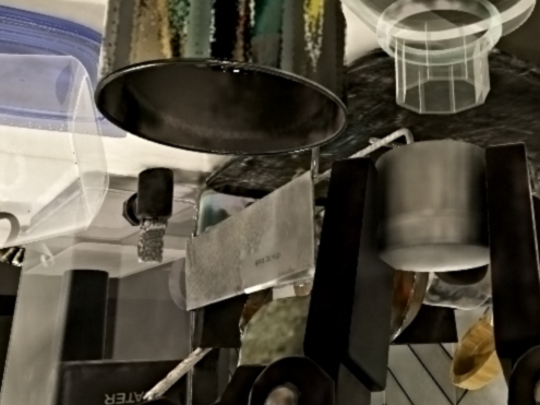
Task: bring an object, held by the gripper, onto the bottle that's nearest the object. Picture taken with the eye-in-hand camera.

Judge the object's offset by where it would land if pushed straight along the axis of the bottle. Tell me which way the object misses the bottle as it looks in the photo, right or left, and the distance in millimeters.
Left, 2.0 millimeters

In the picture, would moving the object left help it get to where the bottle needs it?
No

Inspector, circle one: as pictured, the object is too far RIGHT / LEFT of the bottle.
Left

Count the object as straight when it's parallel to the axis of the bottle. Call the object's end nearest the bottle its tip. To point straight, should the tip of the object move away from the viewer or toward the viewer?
toward

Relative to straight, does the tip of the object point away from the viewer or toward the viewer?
away

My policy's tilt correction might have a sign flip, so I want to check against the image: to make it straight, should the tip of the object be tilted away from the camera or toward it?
The tip should be tilted toward the camera.

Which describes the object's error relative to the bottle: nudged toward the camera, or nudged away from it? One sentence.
It's nudged away from the camera.

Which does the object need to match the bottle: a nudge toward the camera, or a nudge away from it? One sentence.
It needs a nudge toward the camera.

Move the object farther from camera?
No
